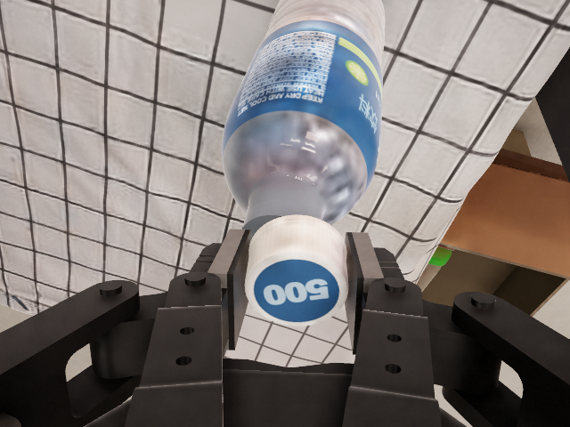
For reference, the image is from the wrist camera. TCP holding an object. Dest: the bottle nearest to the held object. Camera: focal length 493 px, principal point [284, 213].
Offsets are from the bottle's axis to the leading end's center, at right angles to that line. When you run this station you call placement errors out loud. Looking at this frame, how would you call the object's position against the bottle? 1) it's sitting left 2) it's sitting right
2
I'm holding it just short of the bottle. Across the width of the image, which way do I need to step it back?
To the left.
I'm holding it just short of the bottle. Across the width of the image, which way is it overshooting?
To the right.
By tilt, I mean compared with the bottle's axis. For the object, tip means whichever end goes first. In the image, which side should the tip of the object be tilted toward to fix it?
Right
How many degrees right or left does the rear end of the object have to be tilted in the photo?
5.3° left.
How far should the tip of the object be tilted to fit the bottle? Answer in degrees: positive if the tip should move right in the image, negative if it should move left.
+5.3°
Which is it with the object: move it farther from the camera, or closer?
Move it farther from the camera, 3.2 mm.
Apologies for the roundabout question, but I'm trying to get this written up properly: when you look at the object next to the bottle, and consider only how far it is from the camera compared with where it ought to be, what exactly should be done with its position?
Move it farther from the camera
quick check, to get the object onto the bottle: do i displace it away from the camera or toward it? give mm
away from the camera, 3.2 mm
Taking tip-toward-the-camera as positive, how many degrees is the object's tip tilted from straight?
-9.7 degrees
